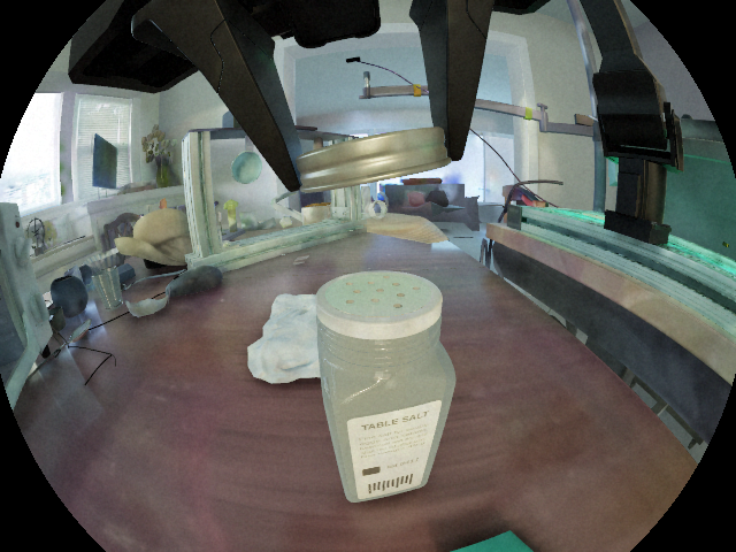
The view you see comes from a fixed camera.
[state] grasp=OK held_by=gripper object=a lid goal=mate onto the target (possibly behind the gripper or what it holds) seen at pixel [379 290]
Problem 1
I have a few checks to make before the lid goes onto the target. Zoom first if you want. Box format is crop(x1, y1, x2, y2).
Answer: crop(240, 150, 550, 460)
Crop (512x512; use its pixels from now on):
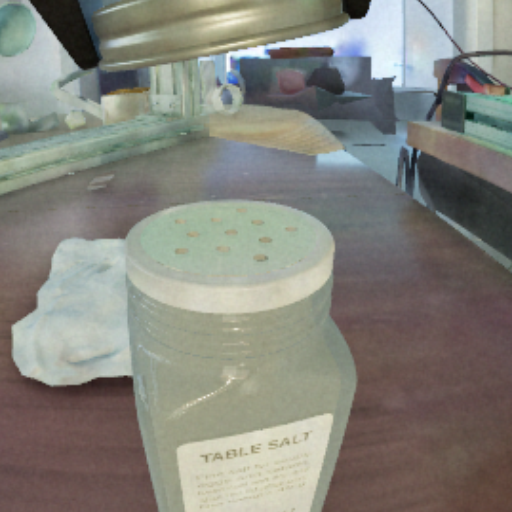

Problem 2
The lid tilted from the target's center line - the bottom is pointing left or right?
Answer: right

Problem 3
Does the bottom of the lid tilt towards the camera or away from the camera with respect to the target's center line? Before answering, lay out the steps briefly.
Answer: If it were straight, the lid would be seen about 92° from end-on
It's seen about 84° from end-on
Its upper end leans 92 - 84 = 8° towards the camera, so its bottom points away from the camera
Answer: away

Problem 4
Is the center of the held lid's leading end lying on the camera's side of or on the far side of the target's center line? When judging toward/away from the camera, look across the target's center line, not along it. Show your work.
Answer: Bottom at (223, 39), target at (229, 232)
Gap along the axis ≈ 34.9 mm
Pushed straight on, it lands at (227, 222)
Its miss has a component of 10.1 px away from the camera
Scale that way ≈ 2.02 px/mm
Offset = 10.1 / 2.02 = 5.0 mm
Answer: far side

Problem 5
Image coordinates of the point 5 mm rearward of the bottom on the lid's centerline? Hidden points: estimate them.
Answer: (218, 12)

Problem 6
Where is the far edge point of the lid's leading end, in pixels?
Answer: (221, 30)

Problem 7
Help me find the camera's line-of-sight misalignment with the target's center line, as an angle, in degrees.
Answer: 67°

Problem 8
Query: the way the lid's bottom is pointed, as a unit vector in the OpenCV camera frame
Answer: [0.21, 0.86, 0.46]

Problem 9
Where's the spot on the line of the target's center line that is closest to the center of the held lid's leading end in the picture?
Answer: (225, 38)

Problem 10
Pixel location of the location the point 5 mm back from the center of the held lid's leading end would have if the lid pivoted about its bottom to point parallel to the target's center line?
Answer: (223, 12)
